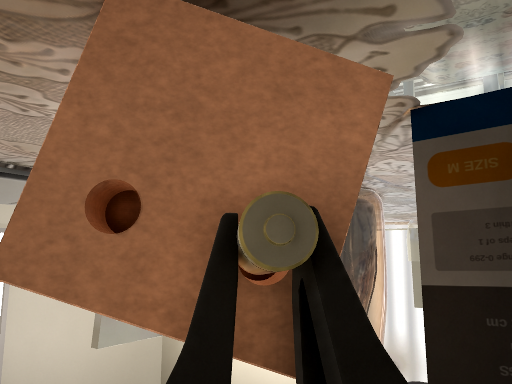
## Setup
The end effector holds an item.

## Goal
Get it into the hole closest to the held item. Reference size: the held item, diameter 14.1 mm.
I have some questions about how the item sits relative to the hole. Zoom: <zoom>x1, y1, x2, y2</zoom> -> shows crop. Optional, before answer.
<zoom>190, 170, 330, 310</zoom>
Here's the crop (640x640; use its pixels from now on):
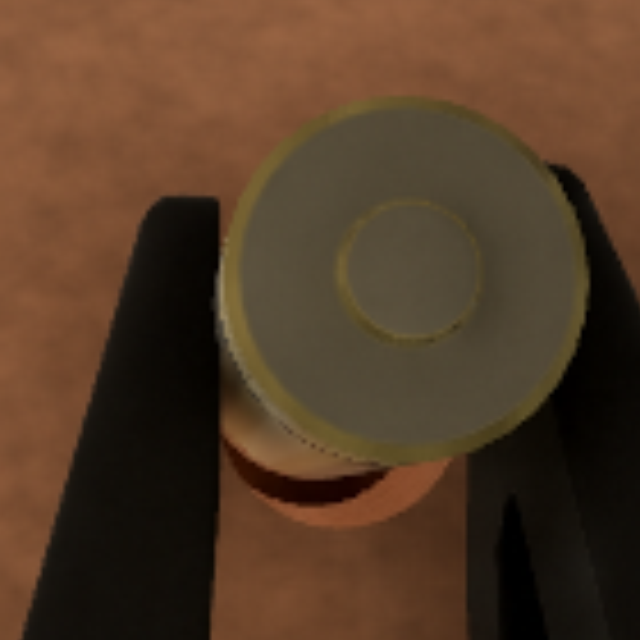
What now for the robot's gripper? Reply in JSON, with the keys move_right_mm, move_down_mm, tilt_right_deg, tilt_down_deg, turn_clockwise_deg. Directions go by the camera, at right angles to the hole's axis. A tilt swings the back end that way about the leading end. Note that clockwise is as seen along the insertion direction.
{"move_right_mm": 2.2, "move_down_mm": 2.3, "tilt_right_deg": 0, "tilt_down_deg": 4, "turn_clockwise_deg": 0}
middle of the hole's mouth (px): (340, 400)
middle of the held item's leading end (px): (312, 364)
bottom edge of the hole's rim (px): (340, 528)
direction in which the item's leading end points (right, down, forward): [-0.07, 0.20, 0.98]
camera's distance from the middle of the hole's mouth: 12.7 cm
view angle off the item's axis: 6 degrees
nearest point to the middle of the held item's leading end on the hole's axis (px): (346, 401)
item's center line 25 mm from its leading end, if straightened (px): (353, 359)
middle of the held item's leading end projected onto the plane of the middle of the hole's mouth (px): (307, 364)
